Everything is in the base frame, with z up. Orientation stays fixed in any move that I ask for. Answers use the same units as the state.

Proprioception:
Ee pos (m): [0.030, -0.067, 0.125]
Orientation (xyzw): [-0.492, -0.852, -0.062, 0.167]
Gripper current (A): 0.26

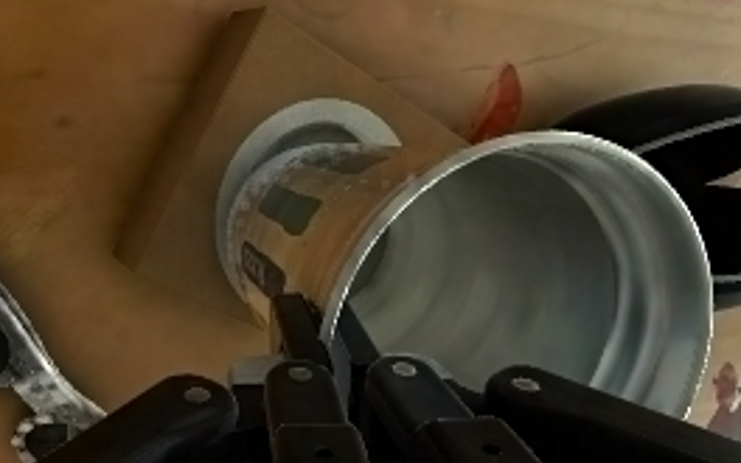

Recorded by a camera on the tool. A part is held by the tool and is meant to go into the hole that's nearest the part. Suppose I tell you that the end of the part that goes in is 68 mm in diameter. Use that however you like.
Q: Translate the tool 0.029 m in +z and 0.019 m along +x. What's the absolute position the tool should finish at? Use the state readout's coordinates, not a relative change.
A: [0.049, -0.067, 0.154]
